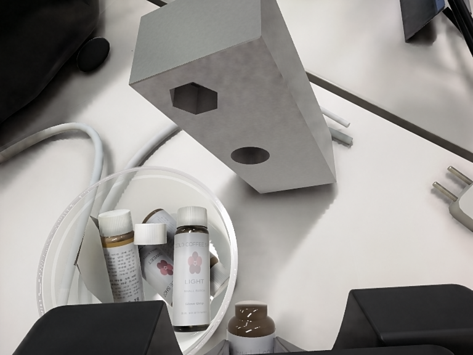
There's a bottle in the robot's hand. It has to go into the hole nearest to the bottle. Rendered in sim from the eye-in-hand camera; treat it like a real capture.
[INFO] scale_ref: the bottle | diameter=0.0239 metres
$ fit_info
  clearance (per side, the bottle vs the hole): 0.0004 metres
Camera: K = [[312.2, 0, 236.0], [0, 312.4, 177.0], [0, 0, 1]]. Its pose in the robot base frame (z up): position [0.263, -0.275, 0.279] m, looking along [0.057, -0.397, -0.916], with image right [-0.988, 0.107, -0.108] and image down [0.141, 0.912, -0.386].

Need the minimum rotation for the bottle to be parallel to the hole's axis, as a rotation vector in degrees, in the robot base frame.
[16, -2, 1]

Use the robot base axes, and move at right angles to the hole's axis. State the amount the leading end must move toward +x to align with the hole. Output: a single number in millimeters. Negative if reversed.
1

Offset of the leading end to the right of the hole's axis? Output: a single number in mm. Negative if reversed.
0

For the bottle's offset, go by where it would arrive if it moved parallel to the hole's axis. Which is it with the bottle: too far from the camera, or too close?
Too close to the camera, 10 mm.

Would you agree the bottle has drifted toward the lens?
Yes

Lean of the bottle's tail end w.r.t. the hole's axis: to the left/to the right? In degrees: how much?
0°

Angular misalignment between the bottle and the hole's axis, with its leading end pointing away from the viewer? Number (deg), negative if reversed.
-16

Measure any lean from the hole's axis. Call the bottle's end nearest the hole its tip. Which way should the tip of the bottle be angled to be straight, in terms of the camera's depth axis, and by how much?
Away from the camera, 16°

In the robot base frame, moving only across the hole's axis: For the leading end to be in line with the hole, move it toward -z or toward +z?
-z

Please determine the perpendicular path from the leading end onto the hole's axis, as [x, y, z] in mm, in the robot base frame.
[1.0, -0.1, -10.0]
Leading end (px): [251, 304]
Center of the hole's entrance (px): [250, 156]
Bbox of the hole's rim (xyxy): [230, 146, 269, 164]
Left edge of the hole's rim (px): [230, 156]
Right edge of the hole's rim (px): [269, 156]
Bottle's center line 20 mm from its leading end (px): [251, 347]
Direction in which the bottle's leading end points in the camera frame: [0.00, -0.99, 0.12]

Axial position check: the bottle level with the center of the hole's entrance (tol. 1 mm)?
No
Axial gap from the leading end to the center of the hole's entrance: 87 mm
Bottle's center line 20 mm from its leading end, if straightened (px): [251, 350]
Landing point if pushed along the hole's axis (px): [250, 148]
